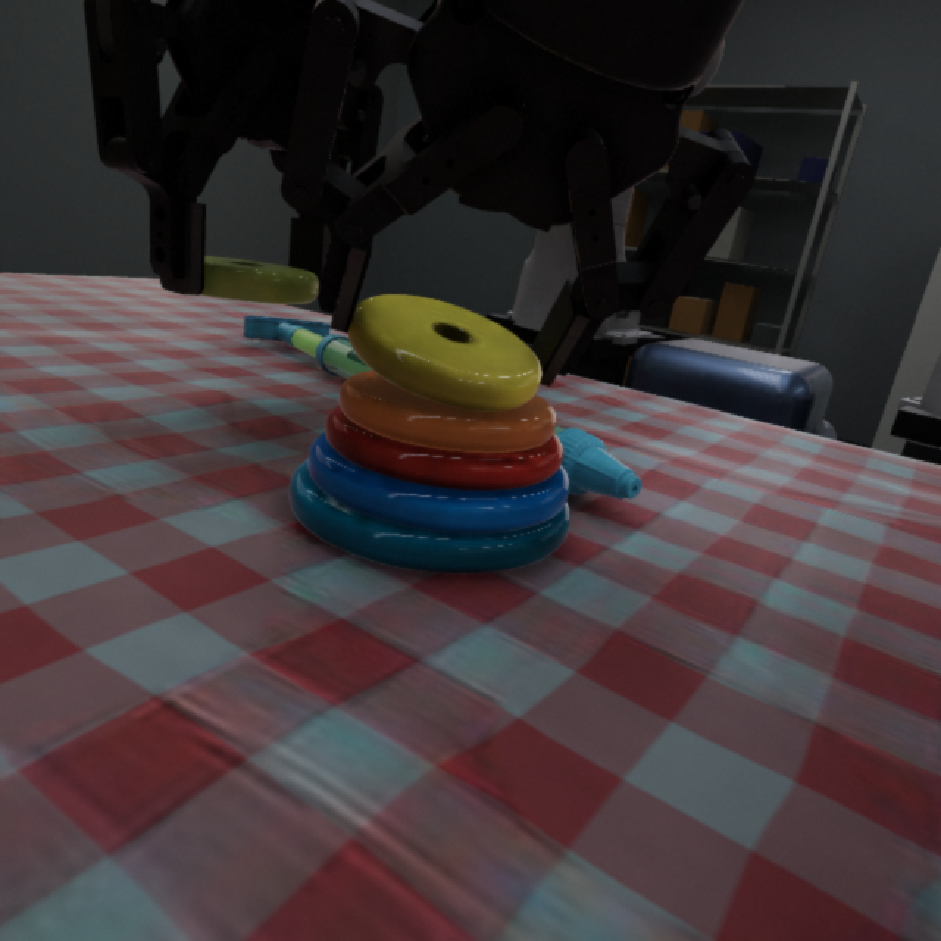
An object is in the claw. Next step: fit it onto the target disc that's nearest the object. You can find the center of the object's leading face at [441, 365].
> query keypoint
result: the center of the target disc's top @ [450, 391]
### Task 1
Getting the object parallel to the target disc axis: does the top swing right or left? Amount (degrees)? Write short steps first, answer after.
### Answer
Leading end at [441, 365]
10 mm back along its center line: [449, 342]
If it were straight, that would be at [444, 339]
The difference has a component of 4.8 px right
At about 2.6 px/mm, that's 4.8 / 2.6 = 1.8 mm
Its top leans asin(1.8 / 10) = 10° that way, so its leading end points left
Answer: 10° left
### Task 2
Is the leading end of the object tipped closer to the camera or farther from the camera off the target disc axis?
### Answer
Farther
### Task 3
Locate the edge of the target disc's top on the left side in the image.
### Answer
[346, 376]
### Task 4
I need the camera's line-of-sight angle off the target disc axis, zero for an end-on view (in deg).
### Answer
78
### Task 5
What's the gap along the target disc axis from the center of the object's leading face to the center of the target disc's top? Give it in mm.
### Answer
10.9 mm
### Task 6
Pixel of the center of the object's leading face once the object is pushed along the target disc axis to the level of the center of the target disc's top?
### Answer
[438, 392]
